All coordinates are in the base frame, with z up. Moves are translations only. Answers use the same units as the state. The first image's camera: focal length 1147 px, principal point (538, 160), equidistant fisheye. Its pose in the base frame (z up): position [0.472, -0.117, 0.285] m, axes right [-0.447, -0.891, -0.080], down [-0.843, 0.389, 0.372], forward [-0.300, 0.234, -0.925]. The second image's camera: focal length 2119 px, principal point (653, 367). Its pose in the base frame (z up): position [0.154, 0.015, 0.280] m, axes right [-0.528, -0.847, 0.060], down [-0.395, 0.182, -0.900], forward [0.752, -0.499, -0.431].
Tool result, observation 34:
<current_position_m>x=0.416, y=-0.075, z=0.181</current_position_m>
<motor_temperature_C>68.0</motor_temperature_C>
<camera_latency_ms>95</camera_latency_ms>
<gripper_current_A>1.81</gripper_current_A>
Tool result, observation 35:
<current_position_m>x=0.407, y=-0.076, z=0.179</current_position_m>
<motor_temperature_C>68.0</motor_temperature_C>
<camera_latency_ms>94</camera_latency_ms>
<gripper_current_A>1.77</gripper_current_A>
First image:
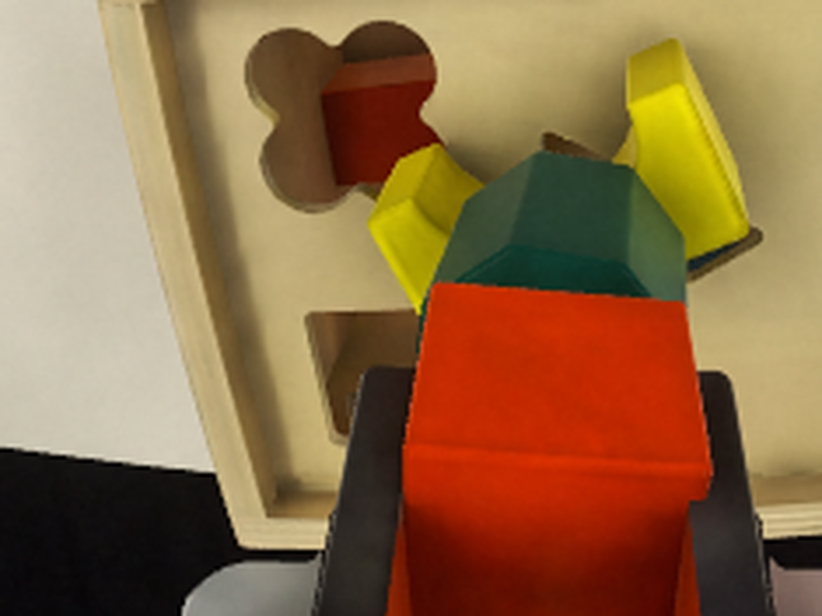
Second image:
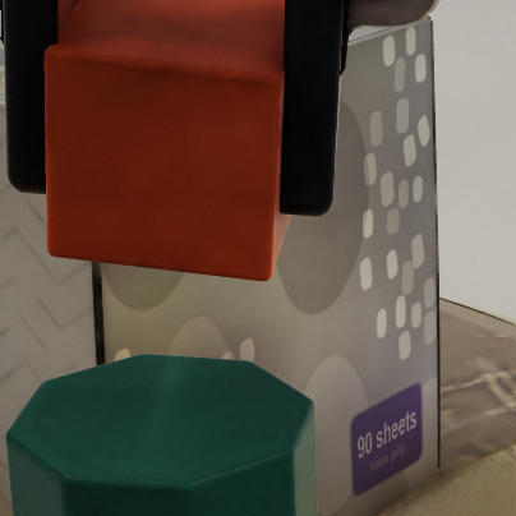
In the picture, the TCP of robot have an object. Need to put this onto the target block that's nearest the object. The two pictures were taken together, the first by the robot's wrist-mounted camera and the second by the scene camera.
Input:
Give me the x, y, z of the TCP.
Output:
x=0.407, y=-0.076, z=0.179
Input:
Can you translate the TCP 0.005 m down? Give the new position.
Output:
x=0.407, y=-0.076, z=0.174
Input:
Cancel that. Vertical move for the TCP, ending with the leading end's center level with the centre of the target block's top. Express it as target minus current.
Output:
x=0.000, y=0.000, z=-0.023
